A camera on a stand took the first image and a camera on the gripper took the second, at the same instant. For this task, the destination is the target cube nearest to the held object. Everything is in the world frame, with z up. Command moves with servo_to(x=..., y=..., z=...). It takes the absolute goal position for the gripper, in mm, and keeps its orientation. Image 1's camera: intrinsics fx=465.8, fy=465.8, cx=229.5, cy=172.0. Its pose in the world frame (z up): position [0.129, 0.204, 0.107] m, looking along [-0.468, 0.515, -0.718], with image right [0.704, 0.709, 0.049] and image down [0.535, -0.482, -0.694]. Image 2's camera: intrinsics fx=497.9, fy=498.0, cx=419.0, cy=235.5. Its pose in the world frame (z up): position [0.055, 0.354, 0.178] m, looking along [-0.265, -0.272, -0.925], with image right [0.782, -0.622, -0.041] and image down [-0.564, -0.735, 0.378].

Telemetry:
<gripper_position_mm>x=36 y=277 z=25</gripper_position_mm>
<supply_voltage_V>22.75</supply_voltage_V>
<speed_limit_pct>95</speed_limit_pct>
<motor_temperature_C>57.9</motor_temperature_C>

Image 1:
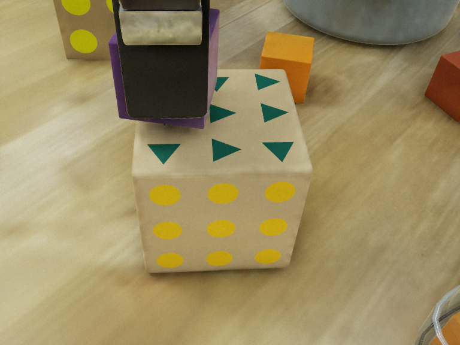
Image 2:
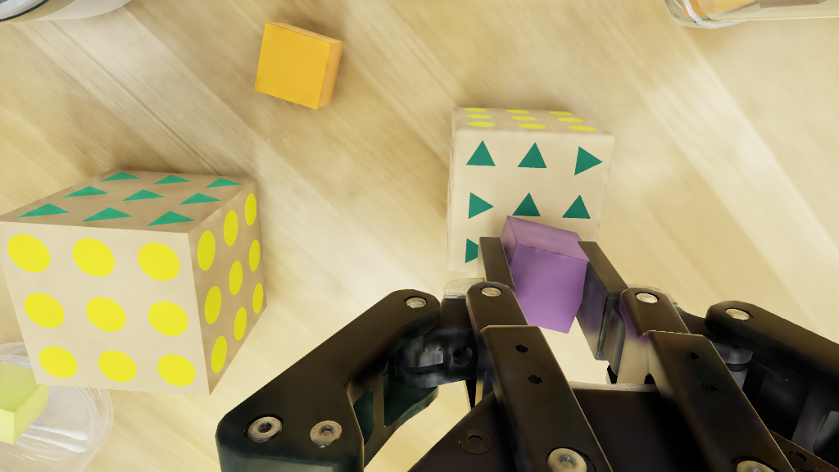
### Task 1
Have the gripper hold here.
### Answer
servo_to(x=36, y=277, z=25)
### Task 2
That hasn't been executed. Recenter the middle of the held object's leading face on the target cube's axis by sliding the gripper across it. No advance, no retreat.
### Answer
servo_to(x=45, y=290, z=25)
